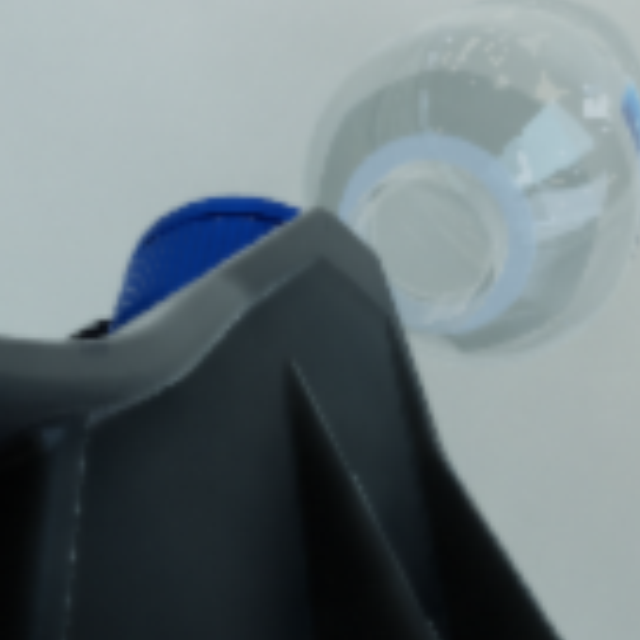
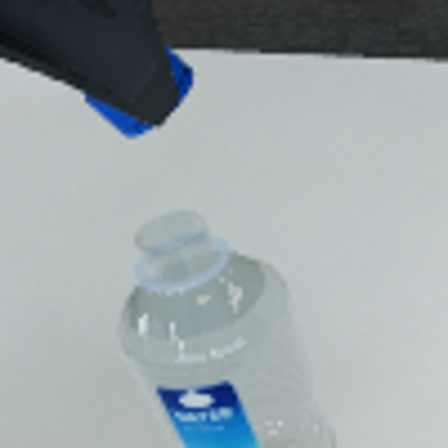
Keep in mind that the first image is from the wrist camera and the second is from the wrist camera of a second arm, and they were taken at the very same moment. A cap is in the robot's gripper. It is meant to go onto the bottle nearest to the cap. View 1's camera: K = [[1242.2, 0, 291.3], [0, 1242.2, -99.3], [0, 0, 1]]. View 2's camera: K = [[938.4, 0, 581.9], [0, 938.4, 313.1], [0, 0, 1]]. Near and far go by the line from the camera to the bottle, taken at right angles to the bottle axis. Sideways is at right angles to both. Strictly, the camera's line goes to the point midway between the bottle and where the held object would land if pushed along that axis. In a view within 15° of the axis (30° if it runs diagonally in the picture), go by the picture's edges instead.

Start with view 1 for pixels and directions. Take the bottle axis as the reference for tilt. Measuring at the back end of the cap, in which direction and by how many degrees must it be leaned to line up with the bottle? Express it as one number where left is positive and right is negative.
+10°
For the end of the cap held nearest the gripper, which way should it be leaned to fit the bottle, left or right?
left
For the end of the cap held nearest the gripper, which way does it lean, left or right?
right
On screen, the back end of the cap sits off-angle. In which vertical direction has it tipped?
Down
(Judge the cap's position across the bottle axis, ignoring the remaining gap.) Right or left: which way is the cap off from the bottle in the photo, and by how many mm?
Left, 11.1 mm
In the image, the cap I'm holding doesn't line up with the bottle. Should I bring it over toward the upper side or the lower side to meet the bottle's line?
lower
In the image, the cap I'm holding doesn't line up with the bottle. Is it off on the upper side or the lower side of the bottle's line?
upper
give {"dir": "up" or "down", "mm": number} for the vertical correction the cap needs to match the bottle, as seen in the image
{"dir": "down", "mm": 6.8}
